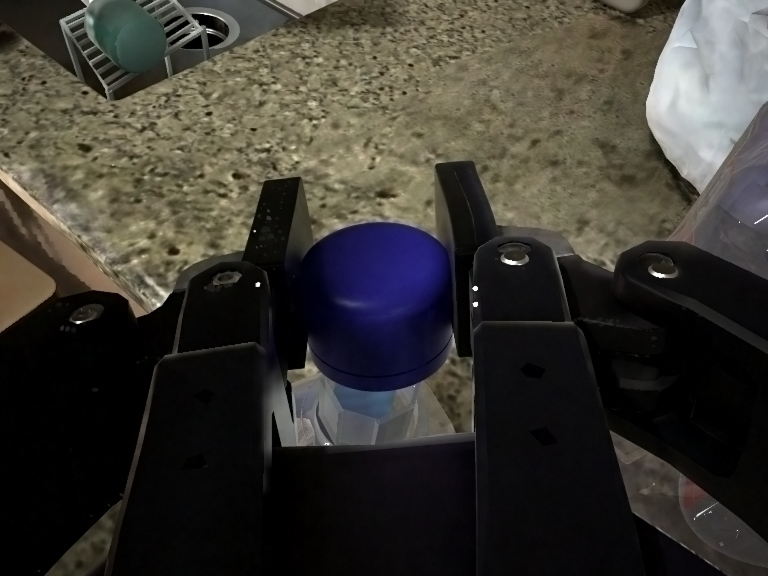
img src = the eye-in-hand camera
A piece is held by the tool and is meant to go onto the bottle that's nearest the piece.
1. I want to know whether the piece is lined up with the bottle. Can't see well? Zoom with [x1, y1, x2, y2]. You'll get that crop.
[200, 190, 530, 520]
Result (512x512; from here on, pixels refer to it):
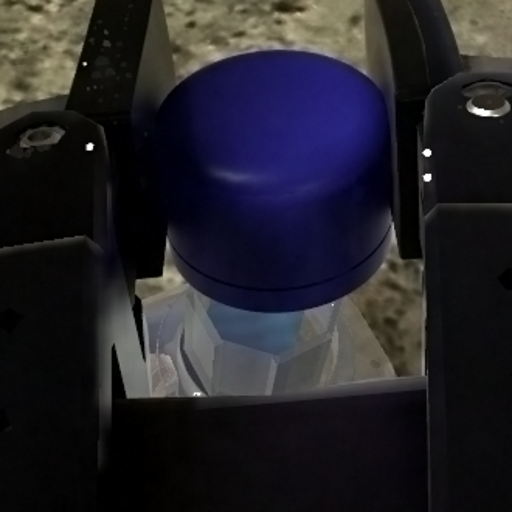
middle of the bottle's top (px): [267, 290]
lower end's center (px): [280, 231]
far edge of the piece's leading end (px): [296, 162]
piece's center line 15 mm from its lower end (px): [273, 140]
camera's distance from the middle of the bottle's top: 14.4 cm
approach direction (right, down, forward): [-0.10, 0.61, 0.78]
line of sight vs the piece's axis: 47°
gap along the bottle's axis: 19 mm
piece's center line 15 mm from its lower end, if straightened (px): [292, 162]
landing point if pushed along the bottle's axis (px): [268, 303]
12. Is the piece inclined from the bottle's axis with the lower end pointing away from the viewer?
no
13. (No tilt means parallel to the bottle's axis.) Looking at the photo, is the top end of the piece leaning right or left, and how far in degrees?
Left, 11°
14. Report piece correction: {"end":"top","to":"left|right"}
{"end":"top","to":"right"}
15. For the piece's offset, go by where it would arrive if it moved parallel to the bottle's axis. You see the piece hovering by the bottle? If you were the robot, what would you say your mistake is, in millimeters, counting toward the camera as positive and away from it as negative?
+2 mm
